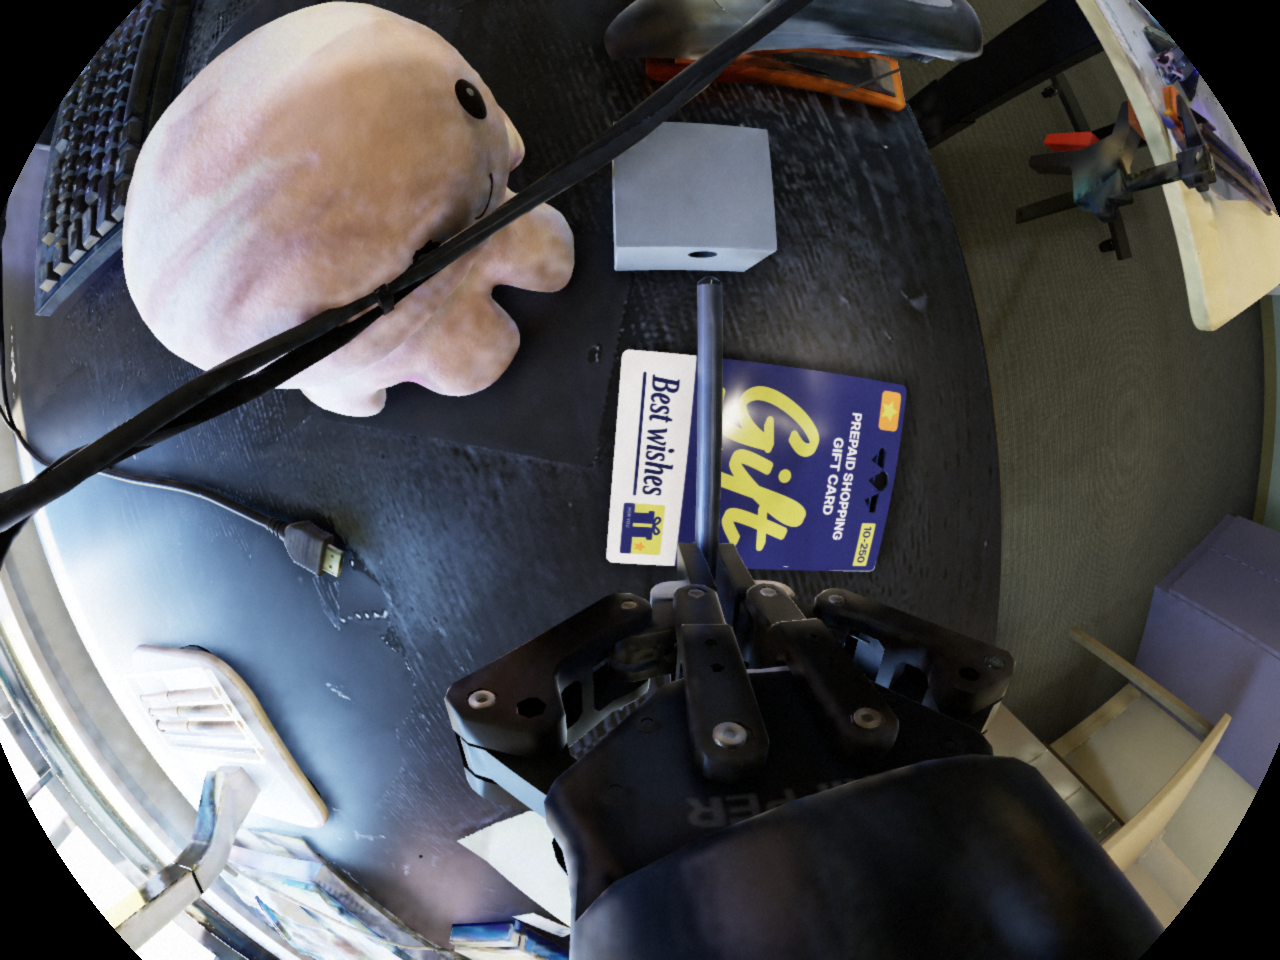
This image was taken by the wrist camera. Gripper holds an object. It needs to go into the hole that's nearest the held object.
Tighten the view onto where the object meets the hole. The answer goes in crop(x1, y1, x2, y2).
crop(650, 220, 790, 360)
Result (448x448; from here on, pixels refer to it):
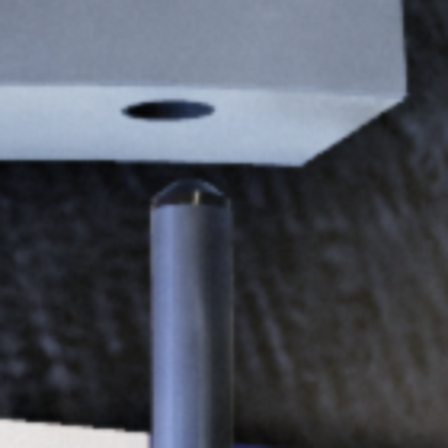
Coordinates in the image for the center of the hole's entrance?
[167, 110]
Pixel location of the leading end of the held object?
[190, 180]
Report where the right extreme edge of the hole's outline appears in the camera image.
[209, 110]
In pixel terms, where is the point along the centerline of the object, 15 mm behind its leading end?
[192, 316]
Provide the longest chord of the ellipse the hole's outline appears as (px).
83
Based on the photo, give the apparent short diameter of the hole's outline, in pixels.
18
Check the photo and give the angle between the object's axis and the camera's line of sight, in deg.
75
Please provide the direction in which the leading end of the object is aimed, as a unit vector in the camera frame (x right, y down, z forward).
[0.00, -0.99, -0.16]
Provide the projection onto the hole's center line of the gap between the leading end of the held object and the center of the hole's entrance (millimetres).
10
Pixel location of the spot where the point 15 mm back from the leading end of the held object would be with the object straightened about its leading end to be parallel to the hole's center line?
[195, 318]
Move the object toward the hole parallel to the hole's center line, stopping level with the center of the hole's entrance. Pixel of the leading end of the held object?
[187, 94]
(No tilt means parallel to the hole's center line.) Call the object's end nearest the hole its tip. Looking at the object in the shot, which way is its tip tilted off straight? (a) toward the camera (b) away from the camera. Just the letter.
b
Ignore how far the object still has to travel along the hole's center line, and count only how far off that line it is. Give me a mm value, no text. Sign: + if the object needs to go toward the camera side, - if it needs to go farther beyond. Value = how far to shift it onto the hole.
-8
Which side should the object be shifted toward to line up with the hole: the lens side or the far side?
the far side
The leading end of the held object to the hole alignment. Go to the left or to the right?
Left
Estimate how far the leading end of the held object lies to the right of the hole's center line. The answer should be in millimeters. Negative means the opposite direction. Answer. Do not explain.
+2
